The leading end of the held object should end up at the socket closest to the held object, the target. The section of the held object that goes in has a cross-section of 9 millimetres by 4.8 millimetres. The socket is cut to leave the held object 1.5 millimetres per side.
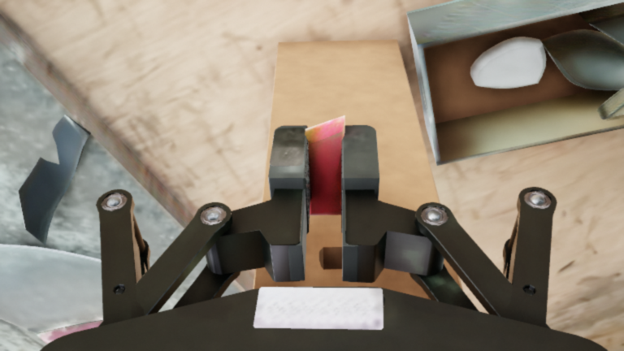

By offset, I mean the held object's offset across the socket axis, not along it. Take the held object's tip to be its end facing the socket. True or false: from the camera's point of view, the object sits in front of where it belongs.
False

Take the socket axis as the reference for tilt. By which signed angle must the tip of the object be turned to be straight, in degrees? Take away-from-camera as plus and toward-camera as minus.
+2°

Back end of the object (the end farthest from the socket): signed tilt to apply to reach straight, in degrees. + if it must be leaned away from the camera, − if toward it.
-2°

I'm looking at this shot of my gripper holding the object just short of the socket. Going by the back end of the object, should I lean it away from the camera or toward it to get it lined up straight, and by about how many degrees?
Toward the camera, 2°

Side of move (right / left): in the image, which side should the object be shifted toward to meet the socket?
Right

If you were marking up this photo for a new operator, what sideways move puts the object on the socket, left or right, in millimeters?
Right, 4.1 mm
